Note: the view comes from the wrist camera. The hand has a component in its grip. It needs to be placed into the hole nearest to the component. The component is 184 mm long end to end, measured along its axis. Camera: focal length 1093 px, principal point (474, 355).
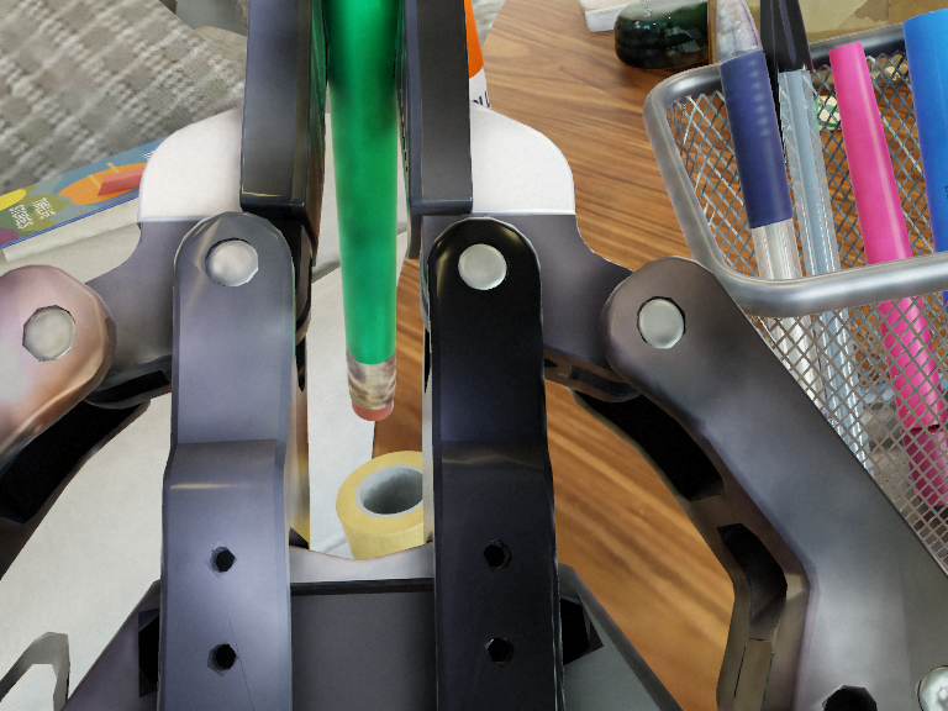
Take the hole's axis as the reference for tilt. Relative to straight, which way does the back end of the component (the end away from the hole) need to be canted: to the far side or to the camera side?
Far side
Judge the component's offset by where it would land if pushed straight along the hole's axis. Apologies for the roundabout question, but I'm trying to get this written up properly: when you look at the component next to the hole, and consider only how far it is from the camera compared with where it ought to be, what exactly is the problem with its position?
It's too far from the camera
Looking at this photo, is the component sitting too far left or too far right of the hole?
It's sitting too far right.
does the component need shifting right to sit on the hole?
no
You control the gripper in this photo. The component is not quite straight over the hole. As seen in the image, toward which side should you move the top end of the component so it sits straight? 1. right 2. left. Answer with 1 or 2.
2
